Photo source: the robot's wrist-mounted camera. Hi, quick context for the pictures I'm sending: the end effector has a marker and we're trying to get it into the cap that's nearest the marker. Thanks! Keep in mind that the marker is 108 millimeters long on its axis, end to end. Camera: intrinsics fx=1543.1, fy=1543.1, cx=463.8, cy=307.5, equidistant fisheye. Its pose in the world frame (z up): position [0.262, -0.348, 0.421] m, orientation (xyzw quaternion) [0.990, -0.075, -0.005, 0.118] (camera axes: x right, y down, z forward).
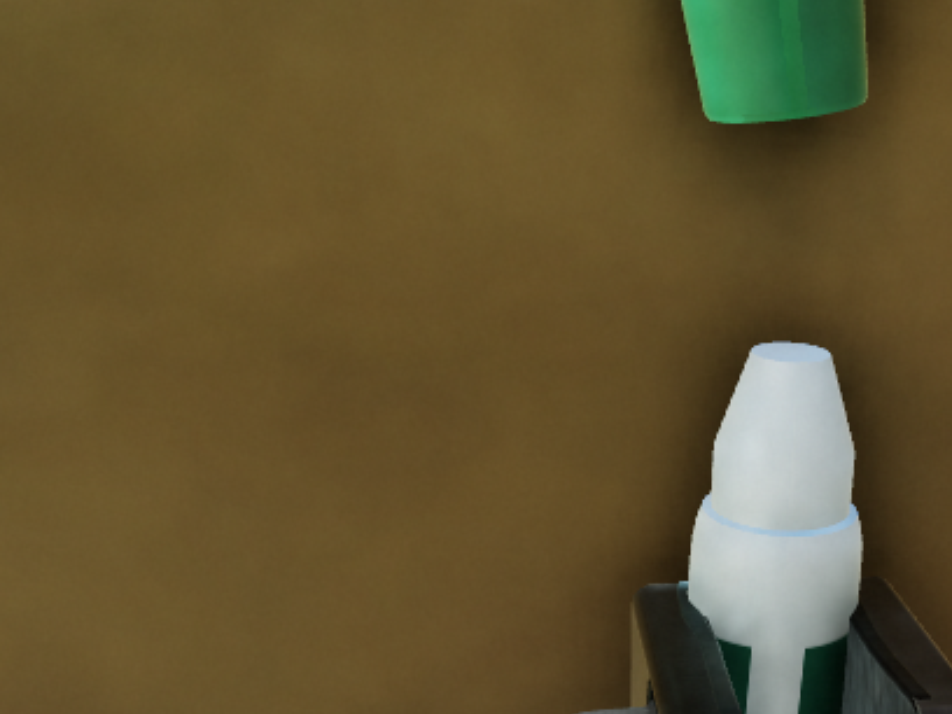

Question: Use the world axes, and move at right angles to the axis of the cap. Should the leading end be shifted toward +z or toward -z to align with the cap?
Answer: -z
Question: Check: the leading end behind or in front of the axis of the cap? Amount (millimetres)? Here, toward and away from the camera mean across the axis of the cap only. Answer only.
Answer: 2.4 mm in front
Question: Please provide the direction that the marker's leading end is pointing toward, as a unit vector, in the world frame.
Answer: [0.16, 0.99, -0.01]
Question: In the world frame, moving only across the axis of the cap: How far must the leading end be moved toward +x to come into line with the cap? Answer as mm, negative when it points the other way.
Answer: 2.6
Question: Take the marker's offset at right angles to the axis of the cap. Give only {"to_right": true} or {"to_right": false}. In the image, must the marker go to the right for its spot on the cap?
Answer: {"to_right": true}
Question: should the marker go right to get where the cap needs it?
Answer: yes
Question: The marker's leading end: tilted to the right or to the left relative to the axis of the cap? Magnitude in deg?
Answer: 9° right
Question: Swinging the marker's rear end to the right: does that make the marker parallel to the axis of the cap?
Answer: yes
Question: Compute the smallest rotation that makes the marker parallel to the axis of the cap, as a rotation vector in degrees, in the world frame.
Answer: [0, 0, 9]
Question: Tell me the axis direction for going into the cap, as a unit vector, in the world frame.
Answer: [0.00, 1.00, 0.00]
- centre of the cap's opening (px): (786, 108)
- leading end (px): (791, 352)
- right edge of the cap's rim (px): (860, 100)
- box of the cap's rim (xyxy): [712, 96, 860, 121]
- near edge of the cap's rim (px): (788, 118)
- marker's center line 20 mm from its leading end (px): (777, 539)
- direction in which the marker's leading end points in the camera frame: [0.01, -0.97, -0.23]
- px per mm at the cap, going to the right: 10.2
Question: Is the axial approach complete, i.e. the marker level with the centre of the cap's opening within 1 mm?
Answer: no
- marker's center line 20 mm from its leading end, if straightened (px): (807, 536)
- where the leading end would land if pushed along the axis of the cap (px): (764, 114)
